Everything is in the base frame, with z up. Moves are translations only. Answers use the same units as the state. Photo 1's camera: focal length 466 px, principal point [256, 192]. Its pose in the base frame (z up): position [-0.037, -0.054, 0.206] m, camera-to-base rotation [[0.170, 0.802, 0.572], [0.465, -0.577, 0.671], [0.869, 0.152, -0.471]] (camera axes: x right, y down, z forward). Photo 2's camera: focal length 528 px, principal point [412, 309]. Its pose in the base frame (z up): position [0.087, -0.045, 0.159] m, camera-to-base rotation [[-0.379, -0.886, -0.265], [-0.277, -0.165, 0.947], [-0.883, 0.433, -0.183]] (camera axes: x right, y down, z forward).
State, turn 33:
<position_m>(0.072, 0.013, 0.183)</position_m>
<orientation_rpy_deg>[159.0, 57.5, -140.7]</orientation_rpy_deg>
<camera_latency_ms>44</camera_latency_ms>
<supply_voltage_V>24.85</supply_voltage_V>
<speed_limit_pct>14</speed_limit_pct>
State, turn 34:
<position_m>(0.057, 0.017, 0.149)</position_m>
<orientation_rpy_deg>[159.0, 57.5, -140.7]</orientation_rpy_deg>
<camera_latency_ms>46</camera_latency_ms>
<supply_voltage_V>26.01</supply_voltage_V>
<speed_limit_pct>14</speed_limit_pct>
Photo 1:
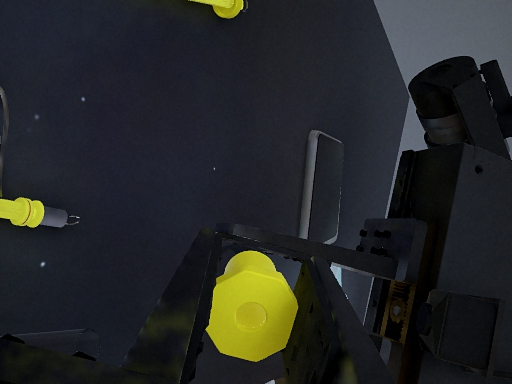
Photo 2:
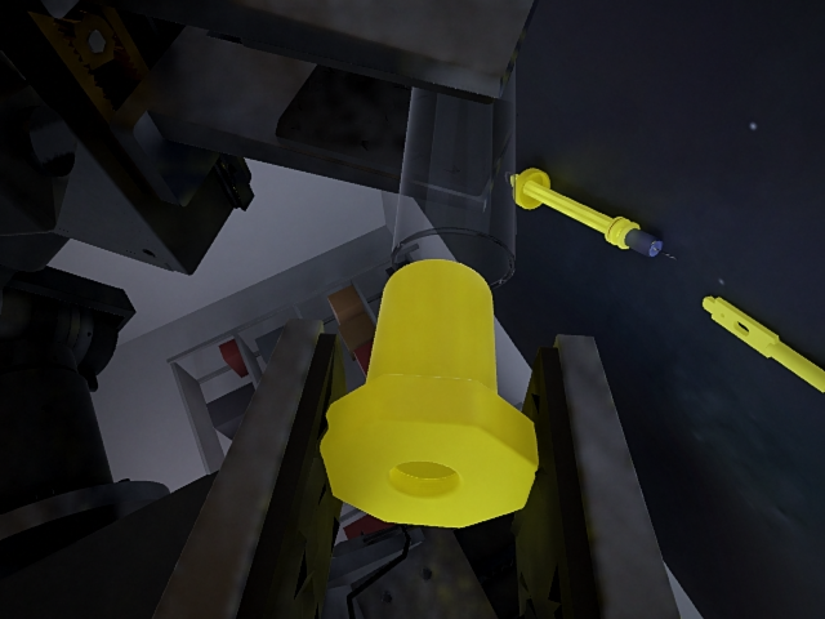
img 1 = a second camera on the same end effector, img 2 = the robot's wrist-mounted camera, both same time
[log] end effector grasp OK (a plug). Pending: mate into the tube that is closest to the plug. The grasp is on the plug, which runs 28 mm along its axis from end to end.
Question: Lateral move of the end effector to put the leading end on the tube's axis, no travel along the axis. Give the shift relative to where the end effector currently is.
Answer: (-0.001, -0.001, -0.002)

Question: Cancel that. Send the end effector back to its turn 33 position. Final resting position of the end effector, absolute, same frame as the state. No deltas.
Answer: (0.072, 0.013, 0.183)
